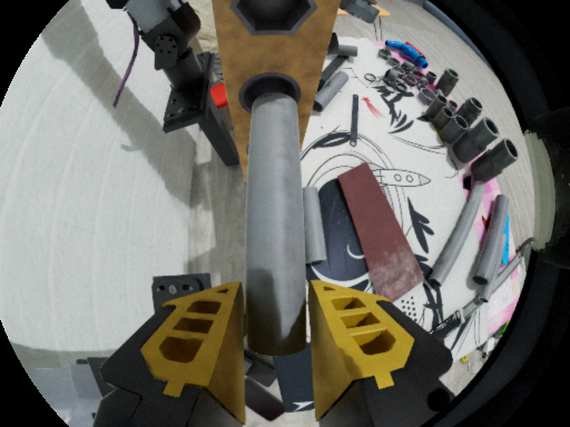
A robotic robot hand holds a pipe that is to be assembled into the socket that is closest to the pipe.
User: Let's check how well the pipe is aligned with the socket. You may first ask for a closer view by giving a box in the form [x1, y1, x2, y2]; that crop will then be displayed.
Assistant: [160, 50, 420, 310]
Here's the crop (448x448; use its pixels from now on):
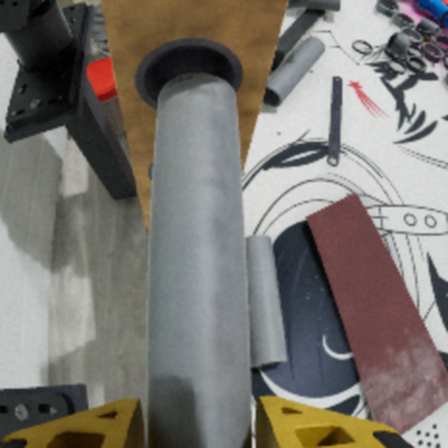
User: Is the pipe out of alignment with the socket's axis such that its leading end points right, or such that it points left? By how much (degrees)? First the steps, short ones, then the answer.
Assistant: Leading end at [197, 99]
50 mm back along its center line: [197, 232]
If it were straight, that would be at [213, 229]
The difference has a component of 16.4 px left
At about 3.63 px/mm, that's 16.4 / 3.63 = 4.5 mm
Its back end leans asin(4.5 / 50) = 5° that way, so its leading end points right
=> 5 deg right
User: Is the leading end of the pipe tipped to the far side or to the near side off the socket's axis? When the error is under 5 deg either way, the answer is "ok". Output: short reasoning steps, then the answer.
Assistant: Leading end at [197, 99]
50 mm back along its center line: [197, 232]
If it were straight, that would be at [213, 229]
The difference has a component of 2.0 px to the far side
At about 1.48 px/mm, that's 2.0 / 1.48 = 1.4 mm
Its back end leans asin(1.4 / 50) = 2° that way, so its leading end points to the near side
=> ok
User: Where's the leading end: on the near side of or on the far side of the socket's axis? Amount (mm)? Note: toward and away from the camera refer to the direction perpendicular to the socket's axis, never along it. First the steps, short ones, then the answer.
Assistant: Leading end at [197, 99], socket at [189, 80]
Gap along the axis ≈ 4.8 mm
Pushed straight in, it lands at [196, 90]
Its miss has a component of 11.2 px to the far side
Scale that way ≈ 2.04 px/mm
Offset = 11.2 / 2.04 = 5.5 mm
=> 5.5 mm to the far side
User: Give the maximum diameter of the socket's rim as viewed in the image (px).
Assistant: 91
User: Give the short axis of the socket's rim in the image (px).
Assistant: 64
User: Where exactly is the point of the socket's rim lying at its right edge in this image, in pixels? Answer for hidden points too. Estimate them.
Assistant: [234, 75]
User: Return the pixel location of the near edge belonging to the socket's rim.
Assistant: [185, 45]
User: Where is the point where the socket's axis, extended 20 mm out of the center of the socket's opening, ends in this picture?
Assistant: [193, 122]
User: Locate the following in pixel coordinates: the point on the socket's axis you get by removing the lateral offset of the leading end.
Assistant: [190, 89]
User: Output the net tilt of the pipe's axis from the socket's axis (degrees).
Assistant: 5
